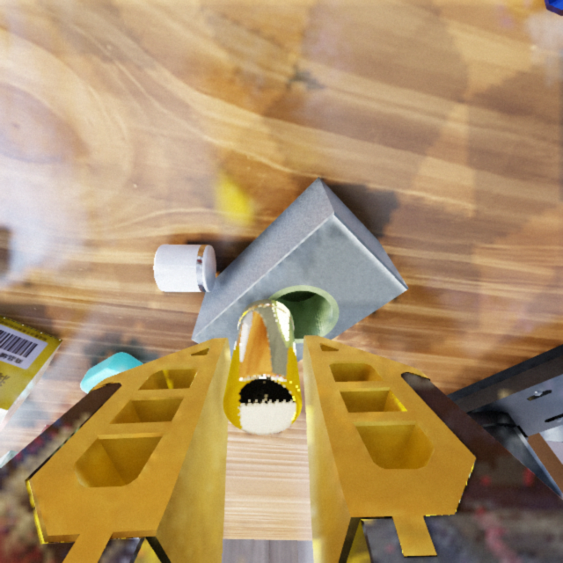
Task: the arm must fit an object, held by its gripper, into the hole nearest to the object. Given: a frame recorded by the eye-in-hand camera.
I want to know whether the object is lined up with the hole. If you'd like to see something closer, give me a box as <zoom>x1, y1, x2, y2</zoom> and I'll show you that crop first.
<zoom>120, 190, 400, 470</zoom>
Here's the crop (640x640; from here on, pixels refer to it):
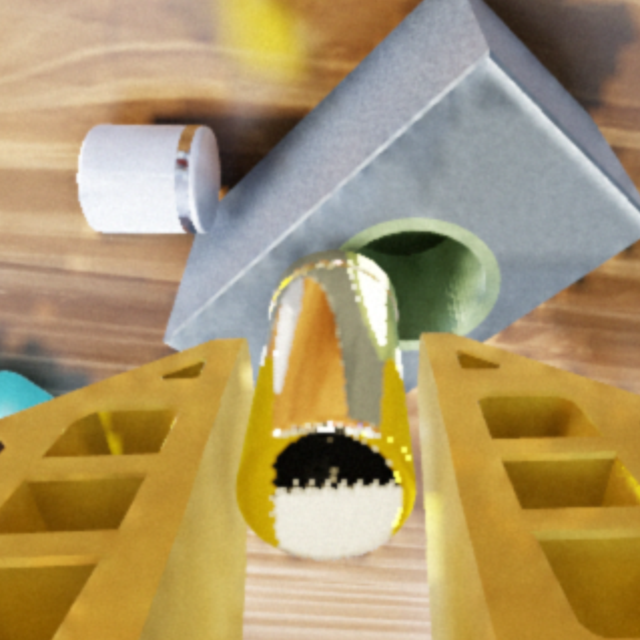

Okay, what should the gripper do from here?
Swing the object's back end 13 deg farther from the camera, pivoting on its leading end. Move the object 13.5 mm right. Then slide it straight in.

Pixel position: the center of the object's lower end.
(334, 305)

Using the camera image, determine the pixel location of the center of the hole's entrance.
(411, 289)

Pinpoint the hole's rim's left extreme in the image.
(337, 292)

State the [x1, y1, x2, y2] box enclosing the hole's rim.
[337, 230, 485, 340]

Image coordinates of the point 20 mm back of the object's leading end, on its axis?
(331, 380)

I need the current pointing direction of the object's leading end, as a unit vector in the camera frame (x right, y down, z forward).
[-0.03, -0.39, 0.92]

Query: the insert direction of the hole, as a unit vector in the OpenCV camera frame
[-0.02, -0.59, 0.81]

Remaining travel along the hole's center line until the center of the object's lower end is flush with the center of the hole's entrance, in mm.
4.3 mm

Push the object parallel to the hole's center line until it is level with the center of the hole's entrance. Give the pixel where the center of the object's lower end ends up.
(334, 288)

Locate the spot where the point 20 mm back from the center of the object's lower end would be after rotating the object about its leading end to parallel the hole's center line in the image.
(331, 403)

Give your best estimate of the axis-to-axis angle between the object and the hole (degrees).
13

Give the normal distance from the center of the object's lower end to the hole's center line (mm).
13.5
